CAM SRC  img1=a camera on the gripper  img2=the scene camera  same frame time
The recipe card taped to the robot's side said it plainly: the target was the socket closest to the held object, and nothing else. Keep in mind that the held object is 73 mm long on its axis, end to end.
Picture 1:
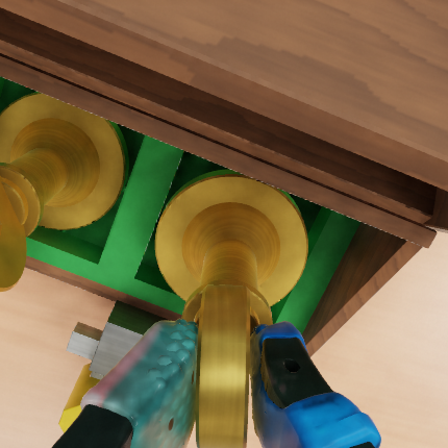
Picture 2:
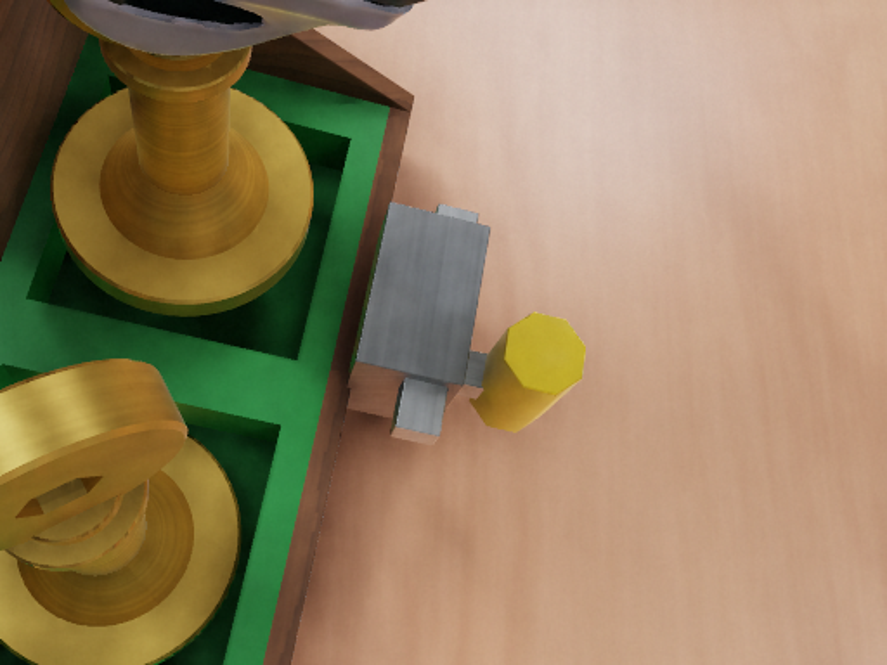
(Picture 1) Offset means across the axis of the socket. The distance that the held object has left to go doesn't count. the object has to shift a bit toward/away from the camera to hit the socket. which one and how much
away, 1.8 mm
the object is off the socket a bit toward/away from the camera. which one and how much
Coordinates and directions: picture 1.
toward, 1.8 mm
